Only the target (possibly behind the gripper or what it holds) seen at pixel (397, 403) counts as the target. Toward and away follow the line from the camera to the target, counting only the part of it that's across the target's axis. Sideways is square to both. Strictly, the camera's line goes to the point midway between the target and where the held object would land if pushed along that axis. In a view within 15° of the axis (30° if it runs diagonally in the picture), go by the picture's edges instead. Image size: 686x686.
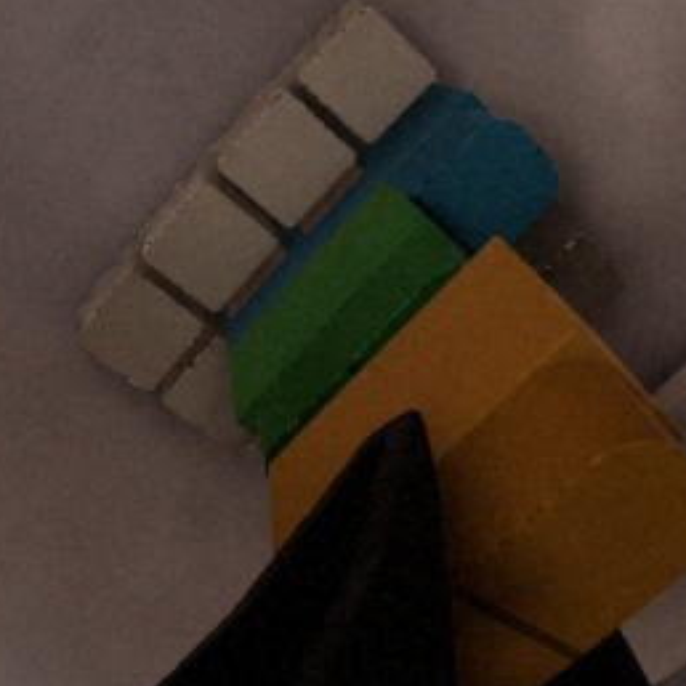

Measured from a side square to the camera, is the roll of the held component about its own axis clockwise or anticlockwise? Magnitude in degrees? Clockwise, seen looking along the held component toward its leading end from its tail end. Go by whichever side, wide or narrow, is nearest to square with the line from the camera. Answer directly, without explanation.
26 degrees anticlockwise
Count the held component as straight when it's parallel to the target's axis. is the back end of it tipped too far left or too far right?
left
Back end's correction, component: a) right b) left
a
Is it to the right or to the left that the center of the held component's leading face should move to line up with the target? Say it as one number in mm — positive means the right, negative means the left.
-5.8
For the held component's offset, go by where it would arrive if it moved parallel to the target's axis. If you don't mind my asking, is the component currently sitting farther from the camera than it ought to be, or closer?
closer
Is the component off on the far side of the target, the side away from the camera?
No
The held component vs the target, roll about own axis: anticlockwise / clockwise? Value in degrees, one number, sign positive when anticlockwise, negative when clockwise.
1
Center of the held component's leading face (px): (430, 399)
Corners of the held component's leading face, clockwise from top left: (495, 233), (594, 331), (376, 535), (266, 466)
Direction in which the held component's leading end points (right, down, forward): [-0.20, -0.48, 0.85]
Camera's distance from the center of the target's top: 14.7 cm
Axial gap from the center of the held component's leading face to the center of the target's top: 6.8 mm
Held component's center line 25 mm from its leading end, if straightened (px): (475, 471)
